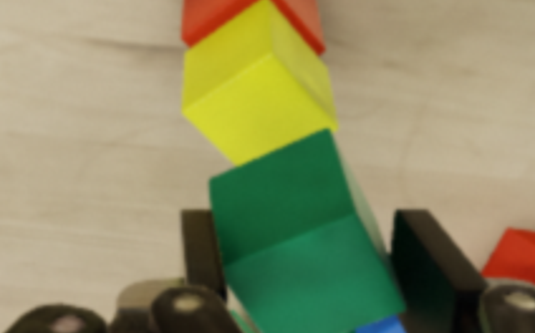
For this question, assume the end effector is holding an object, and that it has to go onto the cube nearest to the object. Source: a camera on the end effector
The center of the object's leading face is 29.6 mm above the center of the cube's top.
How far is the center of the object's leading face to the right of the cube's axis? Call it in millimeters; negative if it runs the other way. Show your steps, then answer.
Leading end at [293, 198], cube at [260, 121]
Gap along the axis ≈ 29.6 mm
Pushed straight on, it lands at [284, 119]
Its miss has a component of 24.6 px right
Scale that way ≈ 3.95 px/mm
Offset = 24.6 / 3.95 = 6.2 mm
Answer: +6.2
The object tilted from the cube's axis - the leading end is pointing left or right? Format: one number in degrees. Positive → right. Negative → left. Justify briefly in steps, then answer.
Leading end at [293, 198]
20 mm back along its center line: [307, 259]
If it were straight, that would be at [299, 263]
The difference has a component of 7.4 px right
At about 4.9 px/mm, that's 7.4 / 4.9 = 1.5 mm
Its rear end leans asin(1.5 / 20) = 4° that way, so its leading end points left
Answer: -4
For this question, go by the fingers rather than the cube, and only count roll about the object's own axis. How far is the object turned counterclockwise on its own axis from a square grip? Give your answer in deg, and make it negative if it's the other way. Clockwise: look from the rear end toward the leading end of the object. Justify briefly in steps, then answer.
Across its leading end, its midline runs from [235, 222] to [353, 173]
Square in the fingers, that would run from [229, 198] to [356, 198]
So it's rolled about 29° counterclockwise
Answer: +29
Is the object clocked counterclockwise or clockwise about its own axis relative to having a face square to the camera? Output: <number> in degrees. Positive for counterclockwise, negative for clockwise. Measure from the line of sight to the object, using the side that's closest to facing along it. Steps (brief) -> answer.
Across its leading end, its midline runs from [235, 222] to [353, 173]
Square to the camera, that would run from [230, 211] to [356, 184]
So it's rolled about 13° counterclockwise
Answer: +13
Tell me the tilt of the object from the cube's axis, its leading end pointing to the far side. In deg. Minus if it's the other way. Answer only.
+3
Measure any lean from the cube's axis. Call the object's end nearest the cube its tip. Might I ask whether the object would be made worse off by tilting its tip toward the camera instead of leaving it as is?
No
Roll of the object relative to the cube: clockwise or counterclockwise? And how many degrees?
12° clockwise
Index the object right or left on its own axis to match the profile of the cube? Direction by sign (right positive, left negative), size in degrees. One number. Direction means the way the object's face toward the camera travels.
-12
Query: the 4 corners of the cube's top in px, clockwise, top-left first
[179, 112], [271, 51], [341, 130], [250, 182]
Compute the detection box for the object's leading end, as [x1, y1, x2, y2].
[206, 124, 375, 262]
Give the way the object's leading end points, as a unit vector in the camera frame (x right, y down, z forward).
[-0.02, -0.60, 0.80]
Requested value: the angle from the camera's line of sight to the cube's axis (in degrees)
37
